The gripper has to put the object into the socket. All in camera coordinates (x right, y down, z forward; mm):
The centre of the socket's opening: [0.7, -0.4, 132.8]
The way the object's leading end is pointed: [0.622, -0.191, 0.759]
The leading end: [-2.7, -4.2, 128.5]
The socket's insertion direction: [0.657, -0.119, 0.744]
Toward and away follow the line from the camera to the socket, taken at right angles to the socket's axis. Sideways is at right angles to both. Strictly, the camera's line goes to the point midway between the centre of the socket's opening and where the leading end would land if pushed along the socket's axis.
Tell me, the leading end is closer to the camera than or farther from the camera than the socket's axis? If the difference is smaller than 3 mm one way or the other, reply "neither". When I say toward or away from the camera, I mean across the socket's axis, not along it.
neither
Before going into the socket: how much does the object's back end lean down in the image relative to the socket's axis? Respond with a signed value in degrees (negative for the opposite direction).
4
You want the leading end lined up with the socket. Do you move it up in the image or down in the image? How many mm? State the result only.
4.4 mm down
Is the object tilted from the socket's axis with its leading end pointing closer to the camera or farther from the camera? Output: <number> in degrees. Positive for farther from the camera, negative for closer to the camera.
2
